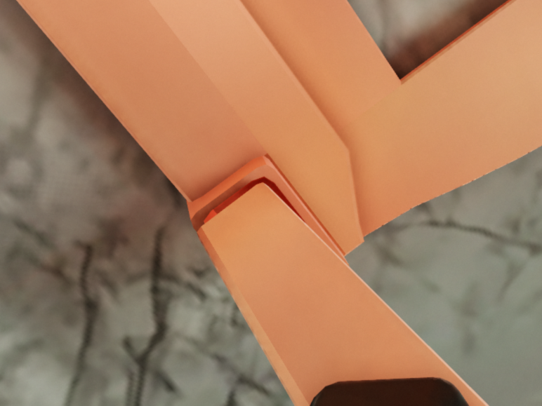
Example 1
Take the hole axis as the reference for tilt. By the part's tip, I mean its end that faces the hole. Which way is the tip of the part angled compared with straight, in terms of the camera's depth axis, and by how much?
Away from the camera, 5°
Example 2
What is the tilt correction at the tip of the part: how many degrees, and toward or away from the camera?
5° toward the camera
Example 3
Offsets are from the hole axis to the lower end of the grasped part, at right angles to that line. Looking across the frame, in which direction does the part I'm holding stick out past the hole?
To the left.
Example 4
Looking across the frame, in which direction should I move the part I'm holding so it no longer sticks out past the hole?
To the right.
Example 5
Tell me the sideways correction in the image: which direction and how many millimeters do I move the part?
Right, 2.1 mm
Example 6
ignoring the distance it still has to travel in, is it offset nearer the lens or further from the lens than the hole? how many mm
nearer the lens, 1.9 mm
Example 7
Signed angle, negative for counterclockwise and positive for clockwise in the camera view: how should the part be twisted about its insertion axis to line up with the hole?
-3°
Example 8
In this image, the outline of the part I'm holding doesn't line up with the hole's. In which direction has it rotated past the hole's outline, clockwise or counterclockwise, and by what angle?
Clockwise, 3°.
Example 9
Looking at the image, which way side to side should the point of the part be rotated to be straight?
Right
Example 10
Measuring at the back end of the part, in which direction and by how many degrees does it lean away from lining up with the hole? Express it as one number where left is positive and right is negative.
-7°
